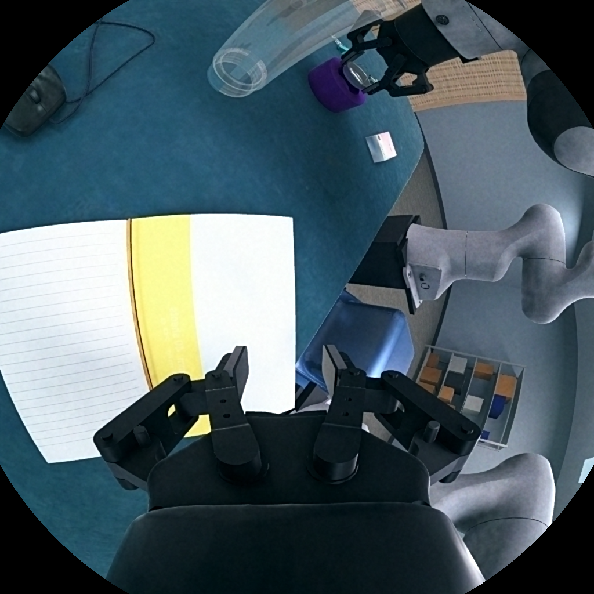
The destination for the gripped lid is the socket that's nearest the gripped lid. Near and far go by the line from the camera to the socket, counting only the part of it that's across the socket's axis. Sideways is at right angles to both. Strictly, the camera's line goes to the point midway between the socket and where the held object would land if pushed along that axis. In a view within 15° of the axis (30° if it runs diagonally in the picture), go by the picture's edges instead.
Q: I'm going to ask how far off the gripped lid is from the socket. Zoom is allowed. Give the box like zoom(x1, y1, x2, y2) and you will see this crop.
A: zoom(290, 20, 390, 120)
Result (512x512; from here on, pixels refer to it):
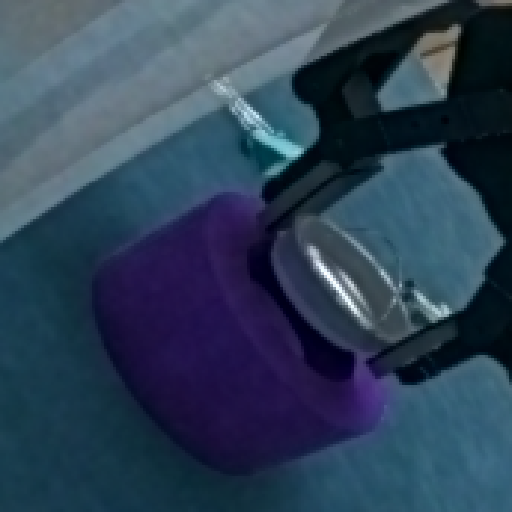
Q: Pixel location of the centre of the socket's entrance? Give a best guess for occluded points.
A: [304, 309]
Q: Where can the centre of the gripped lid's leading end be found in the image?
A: [317, 299]
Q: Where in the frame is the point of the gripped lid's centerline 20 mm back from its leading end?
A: [369, 270]
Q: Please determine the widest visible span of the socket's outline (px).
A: 168
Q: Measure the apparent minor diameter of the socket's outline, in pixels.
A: 66
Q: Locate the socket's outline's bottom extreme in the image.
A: [347, 380]
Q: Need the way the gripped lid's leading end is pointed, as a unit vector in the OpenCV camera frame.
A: [-0.62, -0.04, 0.79]
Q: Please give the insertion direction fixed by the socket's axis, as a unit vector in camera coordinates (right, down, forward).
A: [-0.68, -0.12, 0.72]
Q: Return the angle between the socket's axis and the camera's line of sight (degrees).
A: 67
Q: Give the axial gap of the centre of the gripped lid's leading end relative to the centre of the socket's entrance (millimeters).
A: 5.3
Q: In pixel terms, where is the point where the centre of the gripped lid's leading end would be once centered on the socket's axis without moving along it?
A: [318, 302]
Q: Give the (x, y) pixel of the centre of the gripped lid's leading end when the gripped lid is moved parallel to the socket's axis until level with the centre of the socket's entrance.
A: [303, 306]
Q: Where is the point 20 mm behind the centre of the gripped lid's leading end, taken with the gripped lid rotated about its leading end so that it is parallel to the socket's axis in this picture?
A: [374, 276]
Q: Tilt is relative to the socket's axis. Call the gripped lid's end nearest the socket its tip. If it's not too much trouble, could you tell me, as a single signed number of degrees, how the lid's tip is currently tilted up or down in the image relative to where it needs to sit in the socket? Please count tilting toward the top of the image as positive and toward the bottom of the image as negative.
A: -7°
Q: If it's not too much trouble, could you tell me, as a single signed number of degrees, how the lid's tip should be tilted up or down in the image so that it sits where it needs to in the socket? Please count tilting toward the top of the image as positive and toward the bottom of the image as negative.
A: +7°
